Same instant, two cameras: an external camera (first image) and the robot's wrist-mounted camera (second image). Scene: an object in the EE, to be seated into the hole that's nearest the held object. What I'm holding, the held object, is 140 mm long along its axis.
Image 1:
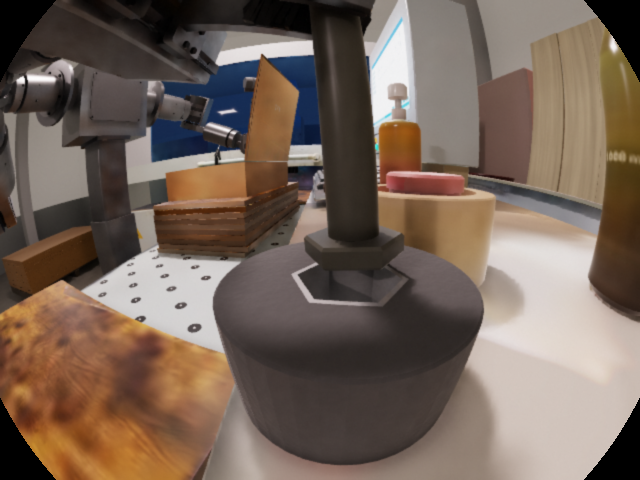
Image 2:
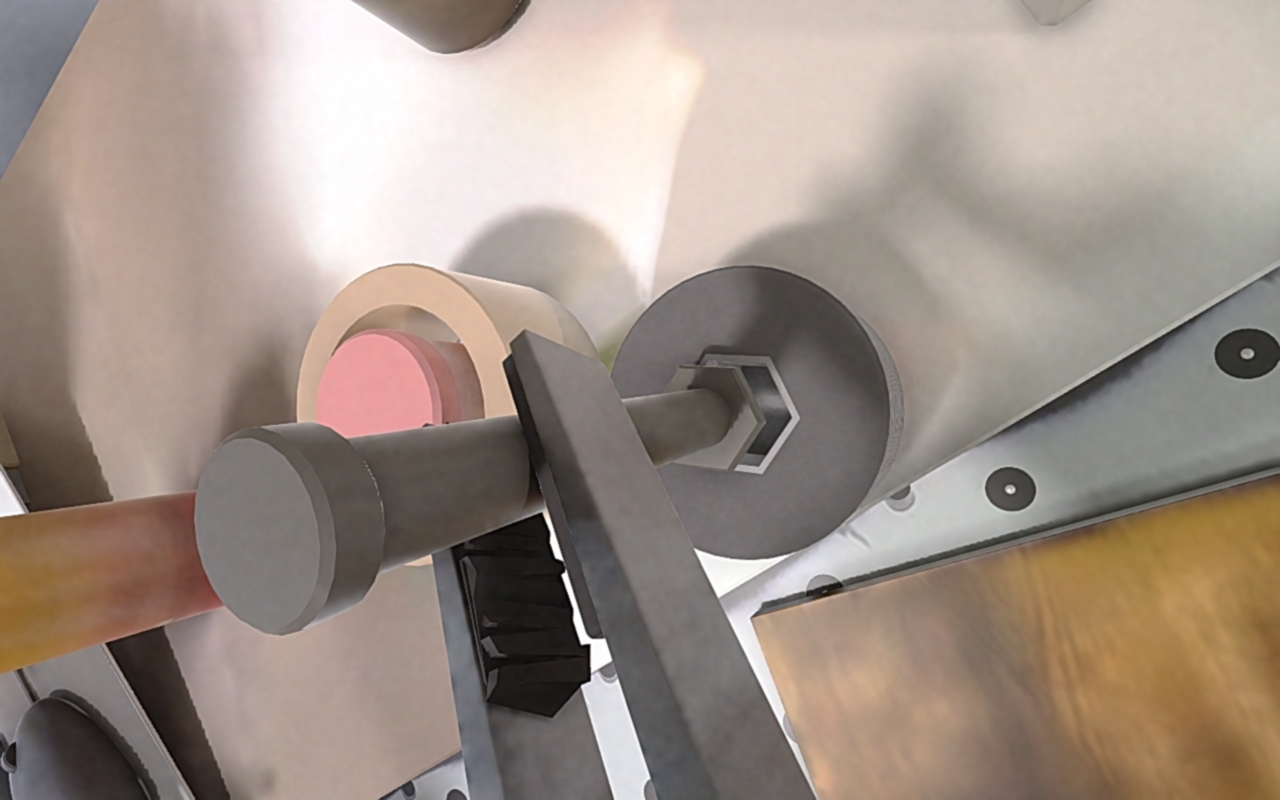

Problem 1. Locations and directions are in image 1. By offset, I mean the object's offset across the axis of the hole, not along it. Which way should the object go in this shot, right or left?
It should go left.

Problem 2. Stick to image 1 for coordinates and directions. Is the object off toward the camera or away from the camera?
away from the camera

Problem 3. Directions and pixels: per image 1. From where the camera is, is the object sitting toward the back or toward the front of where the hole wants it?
back

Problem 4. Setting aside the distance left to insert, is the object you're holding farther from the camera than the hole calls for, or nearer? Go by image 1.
Farther

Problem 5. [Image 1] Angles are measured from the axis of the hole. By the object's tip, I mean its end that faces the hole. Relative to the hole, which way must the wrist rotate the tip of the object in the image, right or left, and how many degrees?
Left, 3 degrees
